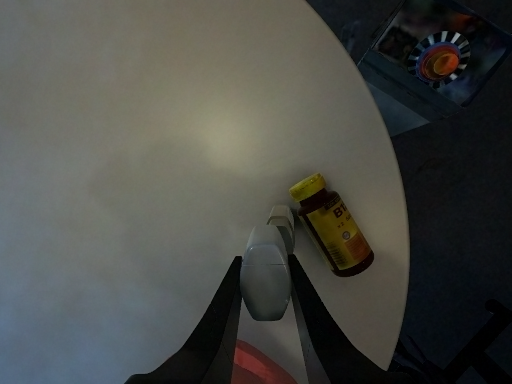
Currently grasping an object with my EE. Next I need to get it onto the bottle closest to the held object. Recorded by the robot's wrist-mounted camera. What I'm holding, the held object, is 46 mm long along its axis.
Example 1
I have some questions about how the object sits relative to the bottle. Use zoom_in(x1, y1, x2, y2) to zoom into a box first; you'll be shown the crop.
zoom_in(180, 170, 310, 300)
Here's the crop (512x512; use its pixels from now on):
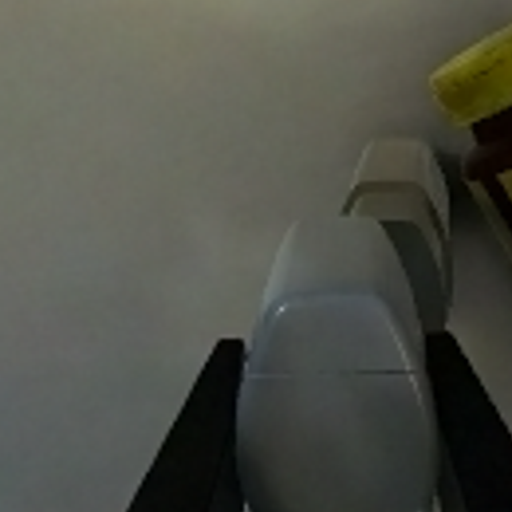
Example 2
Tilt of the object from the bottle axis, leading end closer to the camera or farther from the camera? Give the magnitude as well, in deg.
Farther, 1°
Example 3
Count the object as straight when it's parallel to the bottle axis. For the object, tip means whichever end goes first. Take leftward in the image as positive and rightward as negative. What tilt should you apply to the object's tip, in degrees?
-4°
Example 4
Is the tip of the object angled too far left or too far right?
Too far left
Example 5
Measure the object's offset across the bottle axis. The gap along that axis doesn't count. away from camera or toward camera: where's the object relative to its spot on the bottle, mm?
toward camera, 1.4 mm
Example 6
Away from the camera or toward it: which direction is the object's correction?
Away from the camera.
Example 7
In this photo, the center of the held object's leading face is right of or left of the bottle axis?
Left
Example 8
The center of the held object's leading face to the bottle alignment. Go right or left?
Right
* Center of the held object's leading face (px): (340, 333)
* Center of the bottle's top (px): (387, 314)
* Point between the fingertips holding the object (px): (326, 354)
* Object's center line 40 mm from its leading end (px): (337, 431)
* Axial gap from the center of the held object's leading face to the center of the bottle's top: 19.5 mm
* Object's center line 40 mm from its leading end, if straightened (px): (316, 432)
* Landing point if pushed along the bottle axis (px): (348, 300)
